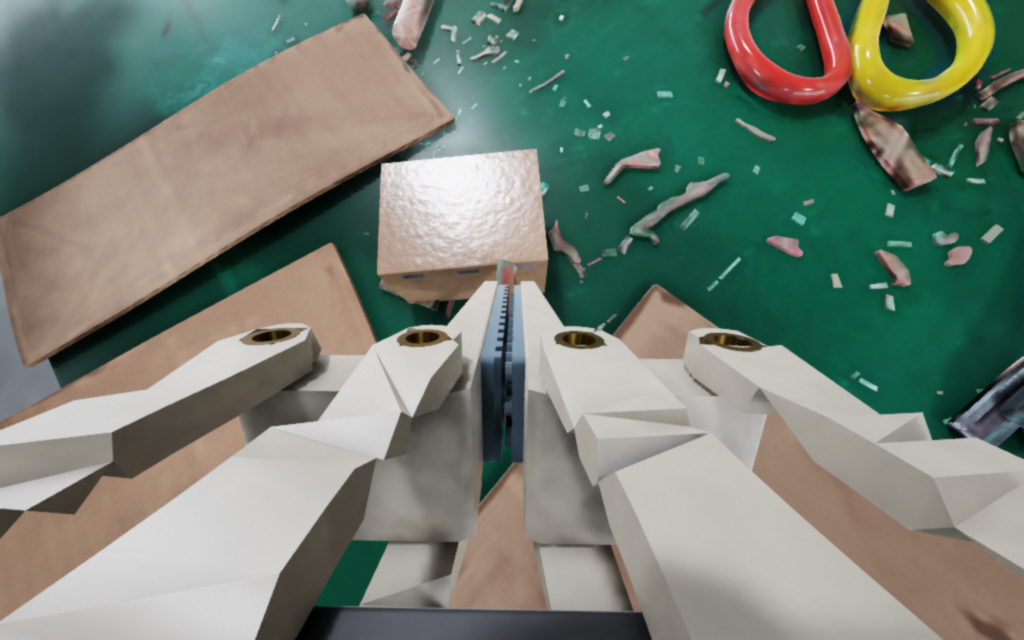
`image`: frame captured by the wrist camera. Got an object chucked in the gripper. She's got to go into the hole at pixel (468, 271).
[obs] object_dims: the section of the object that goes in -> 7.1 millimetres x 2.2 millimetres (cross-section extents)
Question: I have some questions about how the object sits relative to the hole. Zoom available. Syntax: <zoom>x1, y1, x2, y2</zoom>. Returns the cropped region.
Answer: <zoom>440, 170, 620, 350</zoom>
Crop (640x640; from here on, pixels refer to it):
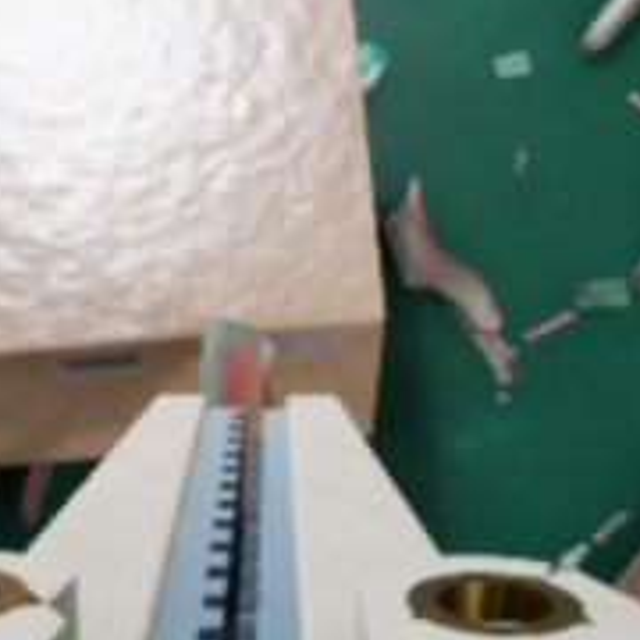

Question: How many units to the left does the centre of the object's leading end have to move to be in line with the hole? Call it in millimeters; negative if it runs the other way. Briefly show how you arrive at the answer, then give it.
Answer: Leading end at [233, 321], hole at [99, 361]
Gap along the axis ≈ 1.5 mm
Pushed straight in, it lands at [232, 307]
Its miss has a component of 134.7 px to the right
Scale that way ≈ 10.15 px/mm
Offset = 134.7 / 10.15 = 13.3 mm
=> +13.3

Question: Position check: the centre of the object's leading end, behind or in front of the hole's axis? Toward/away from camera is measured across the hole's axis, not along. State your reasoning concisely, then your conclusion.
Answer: Leading end at [233, 321], hole at [99, 361]
Gap along the axis ≈ 1.5 mm
Pushed straight in, it lands at [232, 307]
Its miss has a component of 49.3 px toward the viewer
Scale that way ≈ 4.31 px/mm
Offset = 49.3 / 4.31 = 11.4 mm
=> in front

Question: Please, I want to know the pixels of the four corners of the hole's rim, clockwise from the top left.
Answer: [58, 359], [136, 352], [140, 364], [64, 370]

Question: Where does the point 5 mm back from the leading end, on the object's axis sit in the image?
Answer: [235, 370]

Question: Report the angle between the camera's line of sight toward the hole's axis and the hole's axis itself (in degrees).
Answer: 66°

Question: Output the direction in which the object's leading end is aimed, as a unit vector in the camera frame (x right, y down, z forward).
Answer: [-0.05, -0.97, 0.24]

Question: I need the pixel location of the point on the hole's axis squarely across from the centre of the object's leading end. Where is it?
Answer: [100, 375]
